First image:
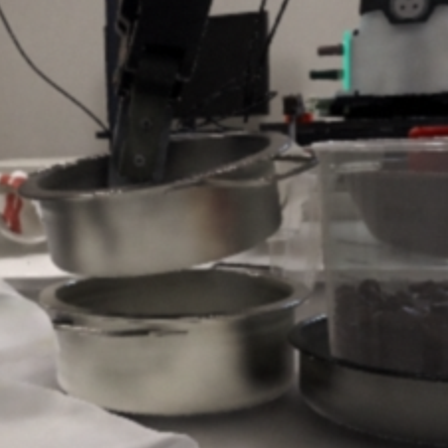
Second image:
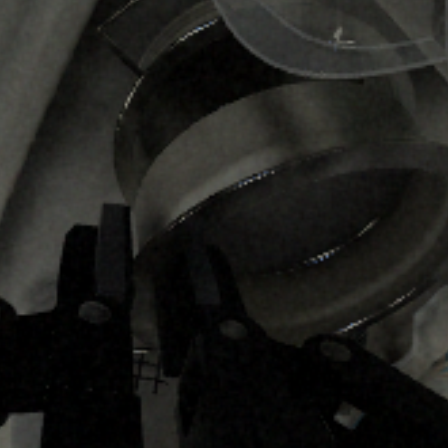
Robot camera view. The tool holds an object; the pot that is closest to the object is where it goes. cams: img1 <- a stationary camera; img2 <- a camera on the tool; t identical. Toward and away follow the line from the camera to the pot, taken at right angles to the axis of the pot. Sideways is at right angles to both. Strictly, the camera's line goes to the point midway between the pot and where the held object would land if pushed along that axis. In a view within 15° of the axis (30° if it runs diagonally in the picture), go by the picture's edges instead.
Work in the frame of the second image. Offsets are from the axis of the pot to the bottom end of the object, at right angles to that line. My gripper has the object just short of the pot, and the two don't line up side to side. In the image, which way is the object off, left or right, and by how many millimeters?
Left, 2 mm

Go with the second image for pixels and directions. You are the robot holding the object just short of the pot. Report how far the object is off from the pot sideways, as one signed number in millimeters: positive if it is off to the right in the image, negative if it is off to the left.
-2 mm

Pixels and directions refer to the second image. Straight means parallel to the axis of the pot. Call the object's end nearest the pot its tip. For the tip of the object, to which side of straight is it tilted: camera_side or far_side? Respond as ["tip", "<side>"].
["tip", "camera_side"]
